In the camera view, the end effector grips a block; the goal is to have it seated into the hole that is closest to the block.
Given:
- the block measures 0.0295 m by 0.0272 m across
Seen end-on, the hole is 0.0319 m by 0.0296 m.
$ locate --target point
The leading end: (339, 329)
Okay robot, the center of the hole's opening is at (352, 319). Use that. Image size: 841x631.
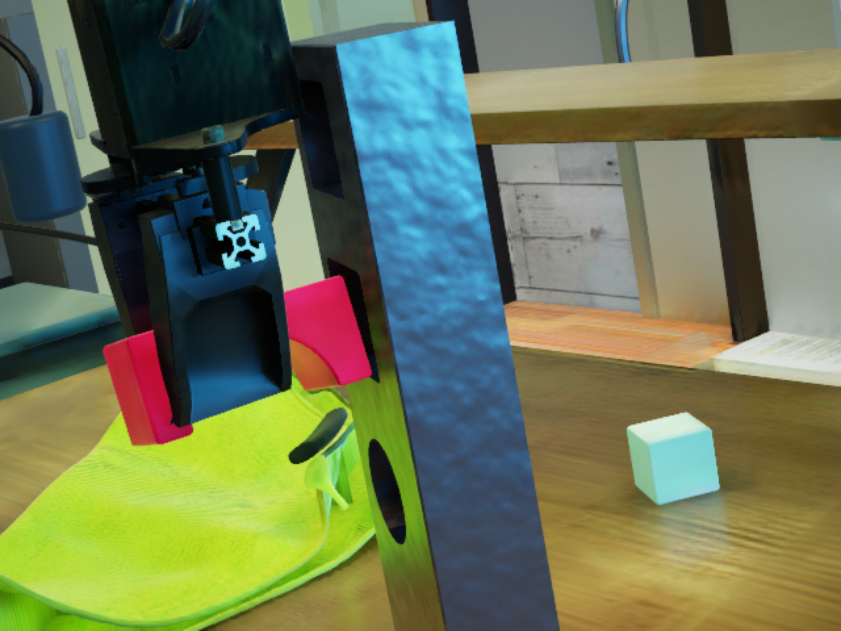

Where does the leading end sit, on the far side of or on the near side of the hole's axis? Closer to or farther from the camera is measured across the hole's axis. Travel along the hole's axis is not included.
far side
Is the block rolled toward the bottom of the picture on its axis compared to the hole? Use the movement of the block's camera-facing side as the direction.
no
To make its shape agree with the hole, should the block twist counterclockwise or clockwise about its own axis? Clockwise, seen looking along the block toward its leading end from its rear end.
clockwise
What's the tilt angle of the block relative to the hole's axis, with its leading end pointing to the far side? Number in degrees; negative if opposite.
7
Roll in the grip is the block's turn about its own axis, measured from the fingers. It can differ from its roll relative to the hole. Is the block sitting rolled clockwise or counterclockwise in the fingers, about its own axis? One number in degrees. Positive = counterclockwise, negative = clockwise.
13
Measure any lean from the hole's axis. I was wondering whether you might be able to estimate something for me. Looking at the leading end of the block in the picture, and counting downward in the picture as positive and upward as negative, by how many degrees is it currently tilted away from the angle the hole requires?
-3°
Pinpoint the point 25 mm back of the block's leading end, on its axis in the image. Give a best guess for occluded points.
(252, 356)
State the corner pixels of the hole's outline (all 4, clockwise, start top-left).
(326, 256), (358, 273), (380, 384), (347, 361)
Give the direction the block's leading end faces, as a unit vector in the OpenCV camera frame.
[0.88, -0.27, 0.39]
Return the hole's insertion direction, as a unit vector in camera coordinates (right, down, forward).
[0.93, -0.24, 0.27]
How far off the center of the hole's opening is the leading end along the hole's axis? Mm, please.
3 mm
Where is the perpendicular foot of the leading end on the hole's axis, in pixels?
(340, 322)
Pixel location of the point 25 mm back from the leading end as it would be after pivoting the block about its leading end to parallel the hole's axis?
(248, 352)
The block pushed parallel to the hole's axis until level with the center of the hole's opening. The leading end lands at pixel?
(351, 326)
